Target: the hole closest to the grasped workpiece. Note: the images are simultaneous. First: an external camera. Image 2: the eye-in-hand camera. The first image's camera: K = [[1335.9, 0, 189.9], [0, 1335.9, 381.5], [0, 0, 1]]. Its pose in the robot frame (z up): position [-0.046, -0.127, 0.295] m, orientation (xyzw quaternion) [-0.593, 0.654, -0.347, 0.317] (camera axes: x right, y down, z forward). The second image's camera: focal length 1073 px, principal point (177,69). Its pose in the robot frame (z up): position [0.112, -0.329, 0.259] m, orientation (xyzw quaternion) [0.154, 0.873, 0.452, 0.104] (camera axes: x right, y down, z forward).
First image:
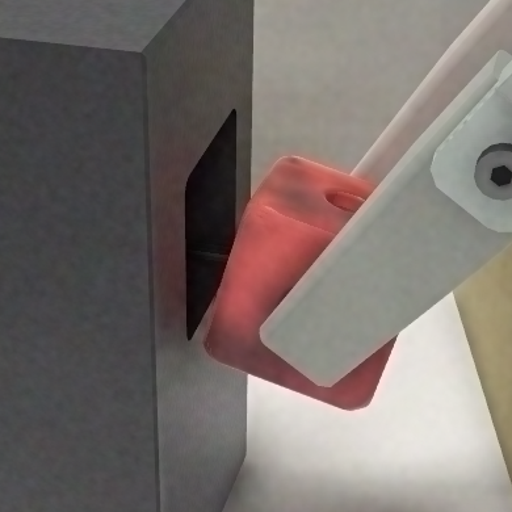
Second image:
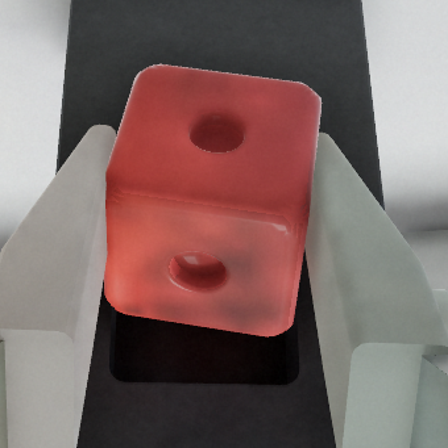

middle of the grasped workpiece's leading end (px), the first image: (239,250)
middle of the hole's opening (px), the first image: (212,223)
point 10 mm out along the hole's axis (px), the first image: (263,230)
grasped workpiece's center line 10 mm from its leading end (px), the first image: (288,268)
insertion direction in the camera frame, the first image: [-0.96, -0.16, 0.24]
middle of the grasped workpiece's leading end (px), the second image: (209,258)
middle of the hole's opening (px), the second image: (204,293)
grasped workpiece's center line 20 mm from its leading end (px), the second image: (213,185)
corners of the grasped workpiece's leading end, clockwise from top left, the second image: (141,183), (304,206), (287,345), (104,316)
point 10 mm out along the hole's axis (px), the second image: (206,271)
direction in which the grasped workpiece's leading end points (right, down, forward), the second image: [-0.02, 0.75, 0.66]
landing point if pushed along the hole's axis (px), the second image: (208,271)
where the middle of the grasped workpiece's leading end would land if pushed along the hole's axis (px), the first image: (211,246)
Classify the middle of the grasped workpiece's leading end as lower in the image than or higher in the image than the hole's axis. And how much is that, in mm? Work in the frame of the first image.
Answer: 4.3 mm lower
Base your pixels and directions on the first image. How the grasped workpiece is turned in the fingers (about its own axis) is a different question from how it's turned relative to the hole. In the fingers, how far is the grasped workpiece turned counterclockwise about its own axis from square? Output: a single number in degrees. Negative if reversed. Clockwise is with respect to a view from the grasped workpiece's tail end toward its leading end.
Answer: -8
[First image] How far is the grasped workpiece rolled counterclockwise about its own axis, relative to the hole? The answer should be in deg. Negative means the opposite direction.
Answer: -10
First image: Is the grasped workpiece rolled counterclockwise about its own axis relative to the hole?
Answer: no
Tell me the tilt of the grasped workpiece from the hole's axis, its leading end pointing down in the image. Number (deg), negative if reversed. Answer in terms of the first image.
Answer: -12
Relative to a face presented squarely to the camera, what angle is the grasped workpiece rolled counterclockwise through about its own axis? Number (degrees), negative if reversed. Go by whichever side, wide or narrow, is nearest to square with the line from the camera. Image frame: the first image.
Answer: 23
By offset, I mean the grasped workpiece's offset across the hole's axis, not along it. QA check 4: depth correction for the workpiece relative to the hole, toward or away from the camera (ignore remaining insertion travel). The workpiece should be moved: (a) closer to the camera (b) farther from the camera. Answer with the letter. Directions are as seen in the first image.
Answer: a
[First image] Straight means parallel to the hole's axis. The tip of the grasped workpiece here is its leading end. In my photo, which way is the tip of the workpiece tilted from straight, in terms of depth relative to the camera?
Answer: Toward the camera
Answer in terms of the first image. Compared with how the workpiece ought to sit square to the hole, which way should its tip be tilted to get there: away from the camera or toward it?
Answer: Away from the camera
